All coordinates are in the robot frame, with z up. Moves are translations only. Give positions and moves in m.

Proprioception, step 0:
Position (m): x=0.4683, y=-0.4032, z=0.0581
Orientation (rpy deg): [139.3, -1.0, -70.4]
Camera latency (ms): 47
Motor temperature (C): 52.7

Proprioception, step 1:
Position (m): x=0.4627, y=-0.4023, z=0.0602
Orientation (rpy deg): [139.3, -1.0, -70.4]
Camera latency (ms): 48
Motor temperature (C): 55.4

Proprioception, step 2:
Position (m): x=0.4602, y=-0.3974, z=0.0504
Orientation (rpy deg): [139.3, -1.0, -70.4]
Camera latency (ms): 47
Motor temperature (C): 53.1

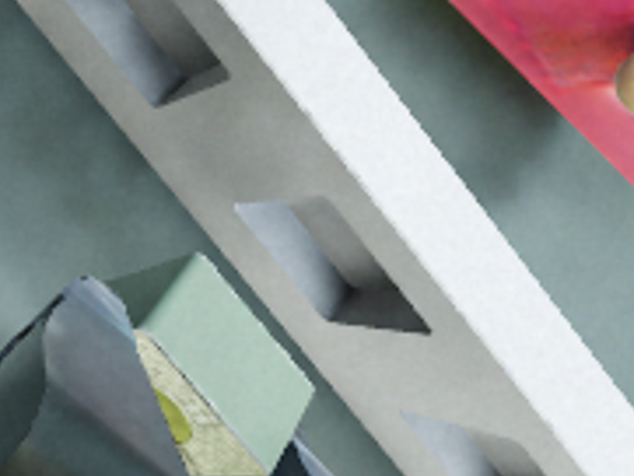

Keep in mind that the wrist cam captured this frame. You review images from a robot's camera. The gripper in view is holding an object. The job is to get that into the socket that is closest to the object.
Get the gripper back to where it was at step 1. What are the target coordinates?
x=0.4627, y=-0.4023, z=0.0602
